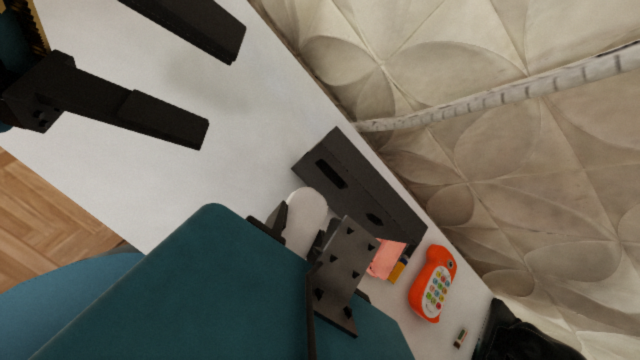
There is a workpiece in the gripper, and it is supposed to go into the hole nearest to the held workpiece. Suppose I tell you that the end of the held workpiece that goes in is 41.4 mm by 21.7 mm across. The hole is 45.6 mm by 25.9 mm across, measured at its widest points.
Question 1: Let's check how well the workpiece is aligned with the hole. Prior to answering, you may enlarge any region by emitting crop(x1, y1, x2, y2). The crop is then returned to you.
crop(190, 120, 350, 280)
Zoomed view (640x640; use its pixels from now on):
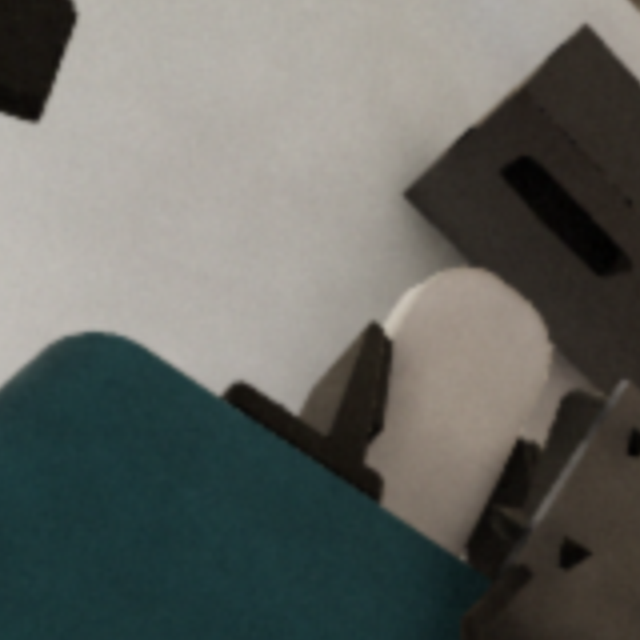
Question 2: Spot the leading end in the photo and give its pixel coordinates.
[498, 294]
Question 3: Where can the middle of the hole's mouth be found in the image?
[565, 219]
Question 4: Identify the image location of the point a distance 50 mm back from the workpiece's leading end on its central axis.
[408, 456]
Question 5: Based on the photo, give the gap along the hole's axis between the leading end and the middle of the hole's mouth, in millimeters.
30.5 mm
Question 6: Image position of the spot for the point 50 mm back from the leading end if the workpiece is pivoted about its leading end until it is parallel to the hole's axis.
[372, 438]
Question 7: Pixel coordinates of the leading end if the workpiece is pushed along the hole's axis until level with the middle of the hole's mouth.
[564, 218]
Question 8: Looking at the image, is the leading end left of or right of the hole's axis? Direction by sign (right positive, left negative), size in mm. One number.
-0.3
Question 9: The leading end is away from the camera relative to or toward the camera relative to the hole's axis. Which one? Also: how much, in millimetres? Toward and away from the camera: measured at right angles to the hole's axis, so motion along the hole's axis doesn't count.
Unclear from this view: probably between 10.0 mm toward and 2.0 mm away. A closer look or another angle would help.
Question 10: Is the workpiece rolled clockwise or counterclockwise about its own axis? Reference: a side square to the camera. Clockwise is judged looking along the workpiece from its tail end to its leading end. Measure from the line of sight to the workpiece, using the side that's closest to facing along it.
Clockwise
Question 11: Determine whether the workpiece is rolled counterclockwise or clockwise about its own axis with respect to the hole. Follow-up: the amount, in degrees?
Clockwise, 2°
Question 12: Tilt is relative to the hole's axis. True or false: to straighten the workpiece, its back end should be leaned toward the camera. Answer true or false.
false
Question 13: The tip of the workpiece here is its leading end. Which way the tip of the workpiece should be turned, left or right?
It should be turned to the right.
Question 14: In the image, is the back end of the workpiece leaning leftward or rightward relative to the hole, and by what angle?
Rightward, 11°
